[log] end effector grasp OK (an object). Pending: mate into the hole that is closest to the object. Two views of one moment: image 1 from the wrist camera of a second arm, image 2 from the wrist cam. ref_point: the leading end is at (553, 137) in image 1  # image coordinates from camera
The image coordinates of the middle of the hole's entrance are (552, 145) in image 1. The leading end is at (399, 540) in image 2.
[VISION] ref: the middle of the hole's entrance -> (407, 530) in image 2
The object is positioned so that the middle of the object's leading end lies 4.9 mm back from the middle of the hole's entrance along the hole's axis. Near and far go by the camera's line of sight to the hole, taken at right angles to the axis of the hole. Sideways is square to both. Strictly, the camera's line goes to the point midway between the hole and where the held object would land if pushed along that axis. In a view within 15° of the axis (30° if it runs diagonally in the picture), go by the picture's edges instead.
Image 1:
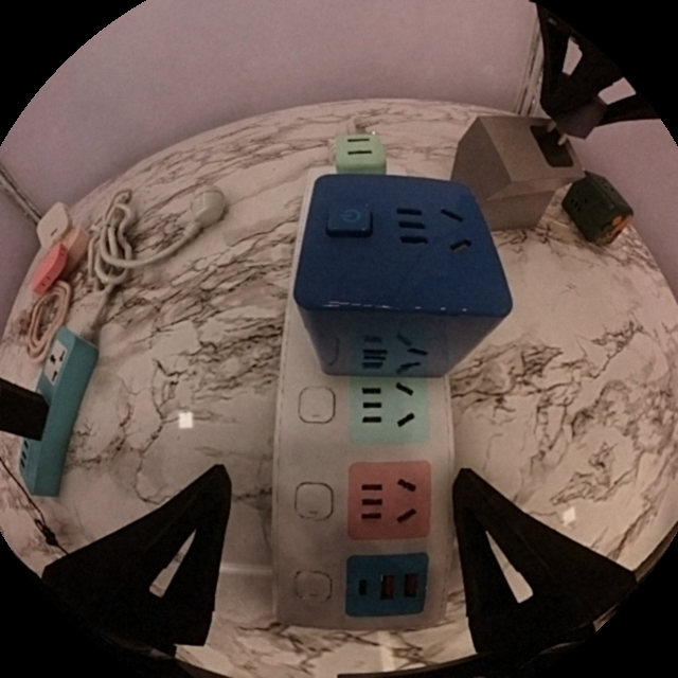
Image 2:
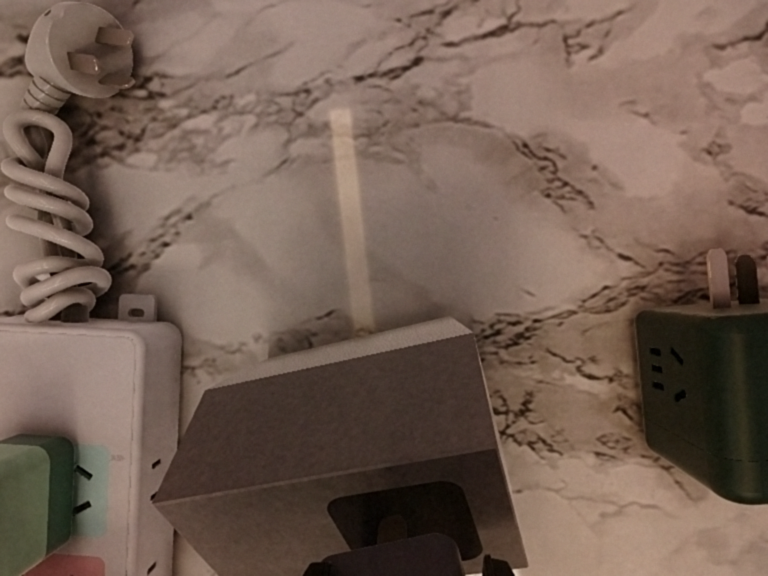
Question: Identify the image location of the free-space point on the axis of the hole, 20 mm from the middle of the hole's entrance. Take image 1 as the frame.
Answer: (569, 134)
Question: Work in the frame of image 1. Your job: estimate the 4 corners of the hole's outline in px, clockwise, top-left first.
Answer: (527, 125), (555, 127), (575, 166), (549, 167)
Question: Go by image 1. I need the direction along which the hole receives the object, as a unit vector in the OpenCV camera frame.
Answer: [0.03, -0.15, 0.99]
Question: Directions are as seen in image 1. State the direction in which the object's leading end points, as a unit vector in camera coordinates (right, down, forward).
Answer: [0.04, 0.16, 0.99]
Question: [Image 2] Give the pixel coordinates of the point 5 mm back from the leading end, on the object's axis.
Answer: (399, 558)
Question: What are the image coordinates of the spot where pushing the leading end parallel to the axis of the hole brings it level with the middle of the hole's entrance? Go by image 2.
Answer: (399, 520)
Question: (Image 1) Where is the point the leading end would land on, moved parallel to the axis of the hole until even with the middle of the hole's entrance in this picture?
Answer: (549, 140)
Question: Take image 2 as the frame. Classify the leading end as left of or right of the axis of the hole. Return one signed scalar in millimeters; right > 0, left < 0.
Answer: -2
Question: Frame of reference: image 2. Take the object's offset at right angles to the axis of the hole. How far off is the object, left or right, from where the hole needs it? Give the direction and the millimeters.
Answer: 2 mm left
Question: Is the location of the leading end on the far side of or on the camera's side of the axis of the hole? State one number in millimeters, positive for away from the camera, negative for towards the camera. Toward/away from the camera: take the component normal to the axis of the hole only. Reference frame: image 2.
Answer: -4
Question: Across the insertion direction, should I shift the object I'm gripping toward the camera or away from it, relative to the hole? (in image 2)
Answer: I should shift it away from the camera.
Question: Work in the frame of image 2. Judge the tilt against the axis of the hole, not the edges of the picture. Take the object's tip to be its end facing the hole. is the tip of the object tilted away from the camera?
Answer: yes
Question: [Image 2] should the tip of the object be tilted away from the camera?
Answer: no
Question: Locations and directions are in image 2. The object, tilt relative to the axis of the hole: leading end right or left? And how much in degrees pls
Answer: left, 1°
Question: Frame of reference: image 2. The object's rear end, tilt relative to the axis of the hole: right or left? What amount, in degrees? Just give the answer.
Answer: right, 1°
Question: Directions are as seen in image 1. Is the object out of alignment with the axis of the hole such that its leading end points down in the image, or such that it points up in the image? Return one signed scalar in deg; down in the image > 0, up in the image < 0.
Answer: 14
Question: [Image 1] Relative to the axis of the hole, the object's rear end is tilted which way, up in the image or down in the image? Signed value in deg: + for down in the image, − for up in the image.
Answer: -14
